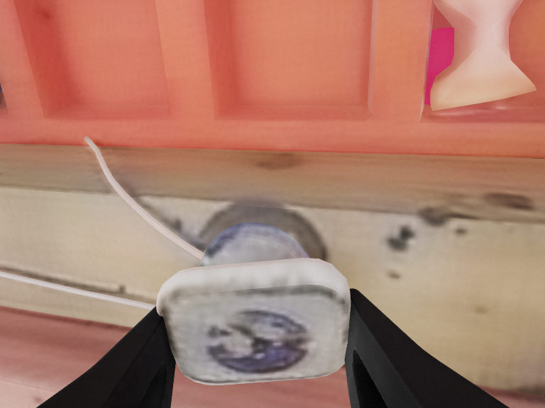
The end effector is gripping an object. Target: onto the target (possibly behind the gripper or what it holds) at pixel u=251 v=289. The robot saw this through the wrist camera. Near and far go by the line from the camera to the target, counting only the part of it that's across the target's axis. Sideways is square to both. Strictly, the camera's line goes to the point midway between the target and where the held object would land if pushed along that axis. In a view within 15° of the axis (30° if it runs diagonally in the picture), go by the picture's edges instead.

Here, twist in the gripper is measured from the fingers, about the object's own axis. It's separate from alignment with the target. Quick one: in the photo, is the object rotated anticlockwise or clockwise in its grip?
It's rotated anticlockwise in its grip.
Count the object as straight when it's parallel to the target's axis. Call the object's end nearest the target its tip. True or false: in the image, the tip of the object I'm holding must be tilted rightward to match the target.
True
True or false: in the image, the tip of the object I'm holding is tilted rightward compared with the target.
False
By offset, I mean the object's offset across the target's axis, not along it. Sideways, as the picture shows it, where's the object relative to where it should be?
Too far right
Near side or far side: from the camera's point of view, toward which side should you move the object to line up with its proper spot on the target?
Far side
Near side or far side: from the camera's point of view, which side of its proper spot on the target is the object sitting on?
Near side
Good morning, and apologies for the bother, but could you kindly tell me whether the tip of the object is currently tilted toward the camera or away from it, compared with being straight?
Toward
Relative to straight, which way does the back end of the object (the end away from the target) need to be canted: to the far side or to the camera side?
Camera side
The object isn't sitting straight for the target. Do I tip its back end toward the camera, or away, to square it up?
Toward
